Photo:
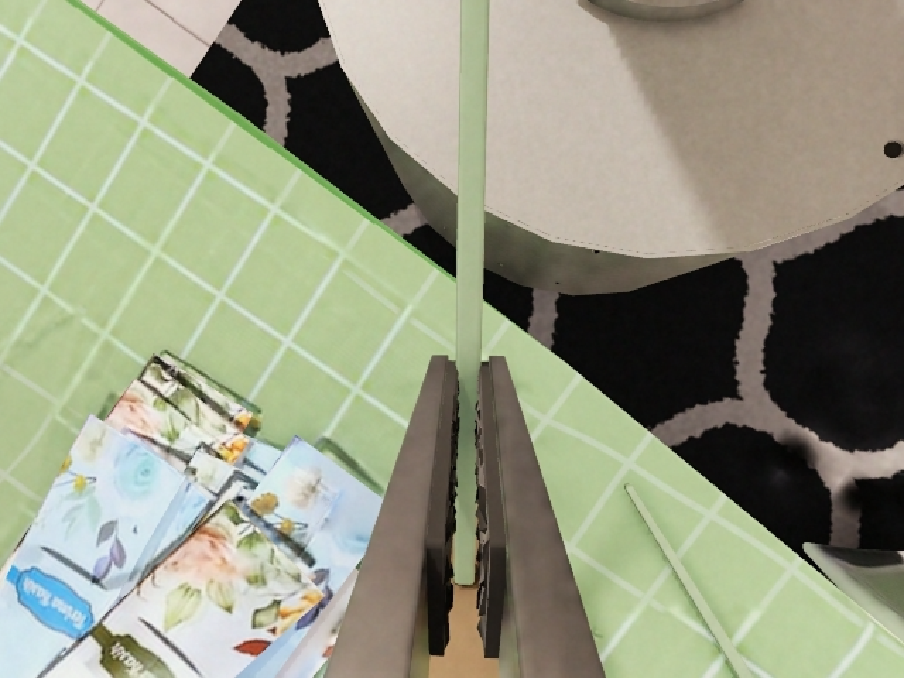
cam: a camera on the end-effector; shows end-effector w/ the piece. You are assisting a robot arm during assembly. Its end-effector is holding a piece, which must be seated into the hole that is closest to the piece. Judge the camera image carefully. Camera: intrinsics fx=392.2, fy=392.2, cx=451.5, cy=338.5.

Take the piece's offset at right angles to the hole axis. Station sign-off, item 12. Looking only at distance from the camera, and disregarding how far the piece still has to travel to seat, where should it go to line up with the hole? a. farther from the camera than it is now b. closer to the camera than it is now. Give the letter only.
a
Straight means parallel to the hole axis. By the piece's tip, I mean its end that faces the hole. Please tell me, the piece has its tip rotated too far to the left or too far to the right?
Too far to the left.
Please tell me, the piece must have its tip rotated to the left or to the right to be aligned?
To the right.
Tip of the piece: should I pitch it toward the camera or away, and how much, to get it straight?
Away, 2°
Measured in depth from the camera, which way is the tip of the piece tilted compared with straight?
Toward the camera
